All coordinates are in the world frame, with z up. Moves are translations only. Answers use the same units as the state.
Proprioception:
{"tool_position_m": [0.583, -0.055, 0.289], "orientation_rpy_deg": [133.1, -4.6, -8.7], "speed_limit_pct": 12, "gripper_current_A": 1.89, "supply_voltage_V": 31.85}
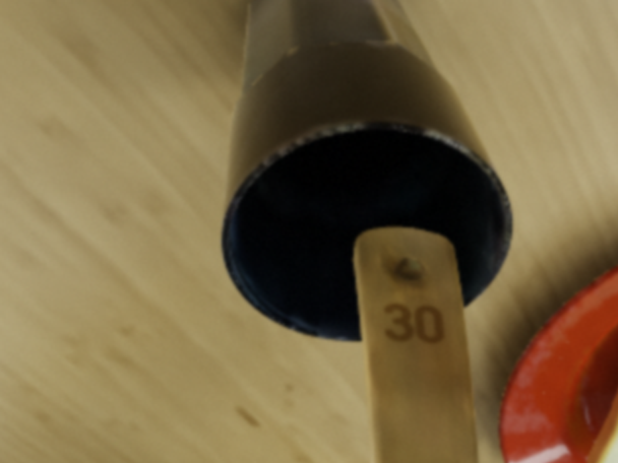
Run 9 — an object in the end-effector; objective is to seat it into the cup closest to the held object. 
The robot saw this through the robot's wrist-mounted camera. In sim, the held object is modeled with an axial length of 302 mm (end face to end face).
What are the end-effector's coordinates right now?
[0.583, -0.055, 0.289]
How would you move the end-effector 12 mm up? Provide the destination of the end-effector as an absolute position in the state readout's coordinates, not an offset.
[0.583, -0.055, 0.301]
